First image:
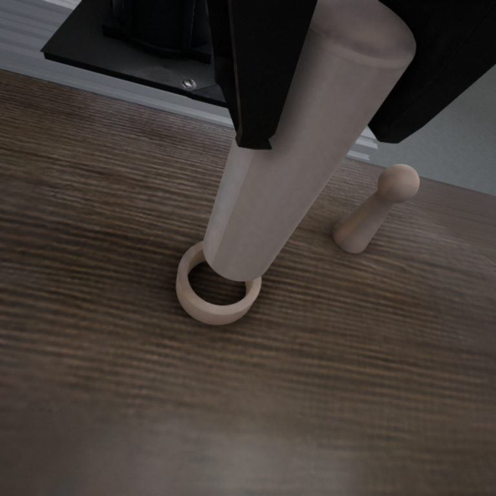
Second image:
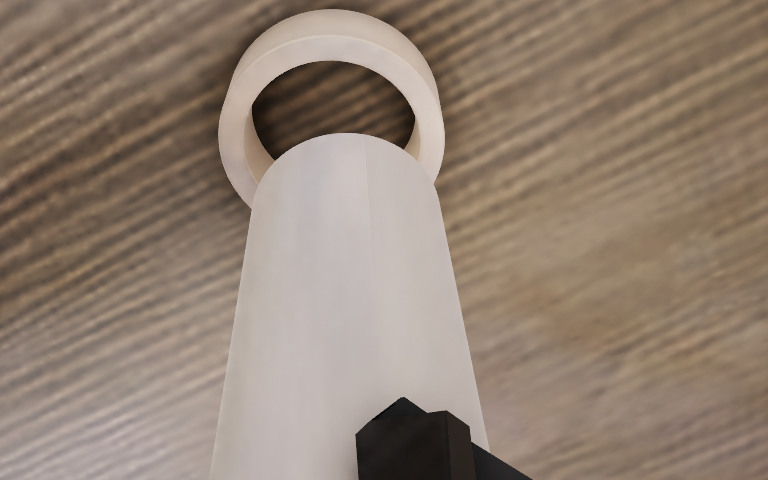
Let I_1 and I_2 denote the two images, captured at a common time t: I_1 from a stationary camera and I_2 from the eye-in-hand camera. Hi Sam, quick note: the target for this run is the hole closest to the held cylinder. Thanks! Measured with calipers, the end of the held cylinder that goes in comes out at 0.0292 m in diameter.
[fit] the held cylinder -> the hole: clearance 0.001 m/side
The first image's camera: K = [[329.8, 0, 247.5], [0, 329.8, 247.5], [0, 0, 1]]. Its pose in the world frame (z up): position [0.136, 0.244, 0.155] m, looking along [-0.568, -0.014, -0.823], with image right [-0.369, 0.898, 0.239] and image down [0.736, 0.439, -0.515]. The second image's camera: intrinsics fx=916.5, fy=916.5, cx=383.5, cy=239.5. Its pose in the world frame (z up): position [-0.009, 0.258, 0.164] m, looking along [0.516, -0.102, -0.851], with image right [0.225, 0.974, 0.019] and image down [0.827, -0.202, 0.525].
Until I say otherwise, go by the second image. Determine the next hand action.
Move the held cylinder 3.0 mm to the left. Then slide it straight in.
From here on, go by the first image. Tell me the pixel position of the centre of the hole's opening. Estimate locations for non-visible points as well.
(221, 273)
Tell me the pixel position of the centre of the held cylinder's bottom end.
(237, 249)
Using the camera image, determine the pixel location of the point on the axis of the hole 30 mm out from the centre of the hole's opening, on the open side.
(233, 240)
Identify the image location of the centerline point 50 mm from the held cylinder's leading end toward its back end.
(279, 162)
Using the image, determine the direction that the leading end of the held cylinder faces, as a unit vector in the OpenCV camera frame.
[-0.26, 0.51, 0.82]
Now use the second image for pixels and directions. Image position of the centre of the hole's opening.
(331, 145)
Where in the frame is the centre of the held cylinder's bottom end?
(346, 218)
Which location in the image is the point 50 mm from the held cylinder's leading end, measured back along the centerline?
(350, 445)
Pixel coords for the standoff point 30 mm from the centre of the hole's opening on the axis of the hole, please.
(326, 232)
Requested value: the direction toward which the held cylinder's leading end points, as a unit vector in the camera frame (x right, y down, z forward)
[-0.04, -0.52, 0.86]
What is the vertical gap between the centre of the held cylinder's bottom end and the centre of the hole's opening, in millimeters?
26.0 mm
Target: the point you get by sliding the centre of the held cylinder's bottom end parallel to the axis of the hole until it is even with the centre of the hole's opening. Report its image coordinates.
(348, 144)
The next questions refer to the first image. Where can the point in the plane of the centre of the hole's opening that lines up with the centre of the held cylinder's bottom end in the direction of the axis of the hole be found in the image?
(226, 277)
